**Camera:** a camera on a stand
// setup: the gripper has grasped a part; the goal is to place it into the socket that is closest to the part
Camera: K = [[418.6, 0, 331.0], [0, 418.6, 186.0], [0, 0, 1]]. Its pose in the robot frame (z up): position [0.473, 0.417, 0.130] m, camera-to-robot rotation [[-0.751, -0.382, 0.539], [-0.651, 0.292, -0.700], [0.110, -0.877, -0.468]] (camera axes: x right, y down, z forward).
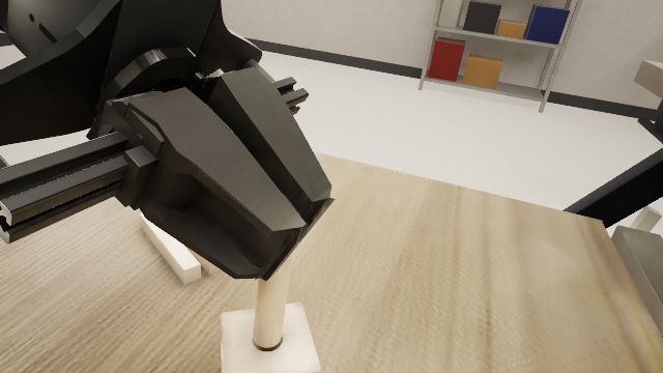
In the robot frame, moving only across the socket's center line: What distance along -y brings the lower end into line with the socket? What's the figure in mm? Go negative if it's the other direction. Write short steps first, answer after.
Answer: Move right ≈ 0.2 mm, along [-0.69, -0.72, 0.00]
Move farther from the camera ≈ 0.4 mm, along [0.72, -0.69, 0.00]
y: 0.2 × -0.72 + 0.4 × -0.69 = -0.4 mm
Answer: +0.4
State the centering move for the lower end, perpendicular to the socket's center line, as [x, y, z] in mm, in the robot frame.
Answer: [0.1, -0.4, 0.0]
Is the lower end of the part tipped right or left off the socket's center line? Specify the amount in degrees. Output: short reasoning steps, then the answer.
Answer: Lower end at (267, 336)
20 mm back along its center line: (272, 292)
If it were straight, that would be at (269, 289)
The difference has a component of 2.7 px right
At about 3.34 px/mm, that's 2.7 / 3.34 = 0.8 mm
Its back end leans asin(0.8 / 20) = 2° that way, so its lower end points left
Answer: 2 degrees left
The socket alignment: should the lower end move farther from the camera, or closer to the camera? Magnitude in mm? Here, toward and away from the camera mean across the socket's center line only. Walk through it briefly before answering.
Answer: Lower end at (267, 336), socket at (267, 339)
Gap along the axis ≈ 1.6 mm
Pushed straight in, it lands at (266, 340)
Its miss has a component of 1.0 px closer to the camera
Scale that way ≈ 2.44 px/mm
Offset = 1.0 / 2.44 = 0.4 mm
Answer: 0.4 mm farther
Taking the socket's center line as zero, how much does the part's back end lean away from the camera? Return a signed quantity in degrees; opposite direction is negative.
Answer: -3
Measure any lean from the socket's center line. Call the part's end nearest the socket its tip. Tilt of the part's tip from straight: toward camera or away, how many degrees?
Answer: Away, 3°
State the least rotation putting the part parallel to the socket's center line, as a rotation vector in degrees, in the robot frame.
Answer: [0, 4, 0]
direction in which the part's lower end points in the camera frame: [-0.16, 0.85, 0.51]
